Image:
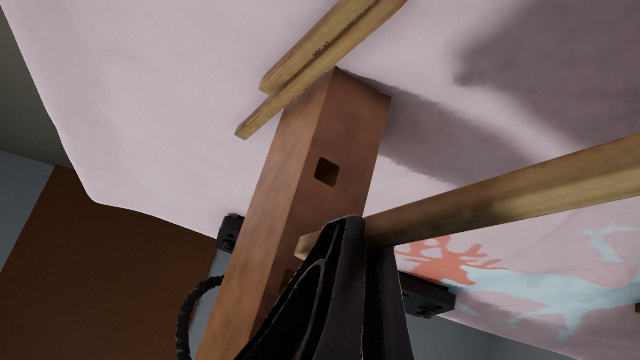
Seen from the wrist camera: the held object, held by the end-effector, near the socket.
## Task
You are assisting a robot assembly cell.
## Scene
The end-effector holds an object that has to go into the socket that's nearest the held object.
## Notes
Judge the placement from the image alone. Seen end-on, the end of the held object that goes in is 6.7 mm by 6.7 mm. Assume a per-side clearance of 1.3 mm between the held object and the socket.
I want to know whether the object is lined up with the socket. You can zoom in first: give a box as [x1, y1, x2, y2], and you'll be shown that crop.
[200, 160, 360, 320]
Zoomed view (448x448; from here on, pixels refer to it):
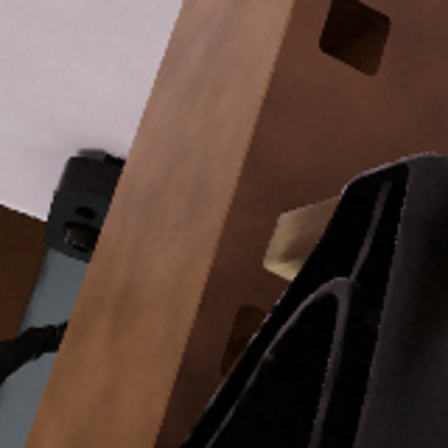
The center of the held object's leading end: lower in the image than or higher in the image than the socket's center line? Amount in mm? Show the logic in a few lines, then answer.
Leading end at (292, 252), socket at (262, 351)
Gap along the axis ≈ 17.4 mm
Pushed straight in, it lands at (222, 273)
Its miss has a component of 85.6 px toward the top of the picture
Scale that way ≈ 8.56 px/mm
Offset = 85.6 / 8.56 = 10.0 mm
Answer: 10.0 mm higher
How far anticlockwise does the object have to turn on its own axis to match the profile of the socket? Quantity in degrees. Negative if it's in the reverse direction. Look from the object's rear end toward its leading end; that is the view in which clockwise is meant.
3
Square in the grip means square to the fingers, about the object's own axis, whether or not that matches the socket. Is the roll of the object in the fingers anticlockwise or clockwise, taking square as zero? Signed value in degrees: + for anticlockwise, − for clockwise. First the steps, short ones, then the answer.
Across its leading end, its midline runs from (283, 280) to (302, 225)
Square in the fingers, that would run from (283, 280) to (301, 224)
So it's rolled about 2° clockwise
Answer: -2
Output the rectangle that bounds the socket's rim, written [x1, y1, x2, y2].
[217, 300, 305, 403]
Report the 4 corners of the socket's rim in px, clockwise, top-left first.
(240, 300), (305, 328), (284, 403), (217, 376)
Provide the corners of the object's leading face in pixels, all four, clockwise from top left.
(277, 212), (326, 237), (308, 292), (257, 267)
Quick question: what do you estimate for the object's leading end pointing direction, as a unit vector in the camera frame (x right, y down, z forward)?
[-0.50, 0.24, 0.83]
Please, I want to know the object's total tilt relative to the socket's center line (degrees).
1
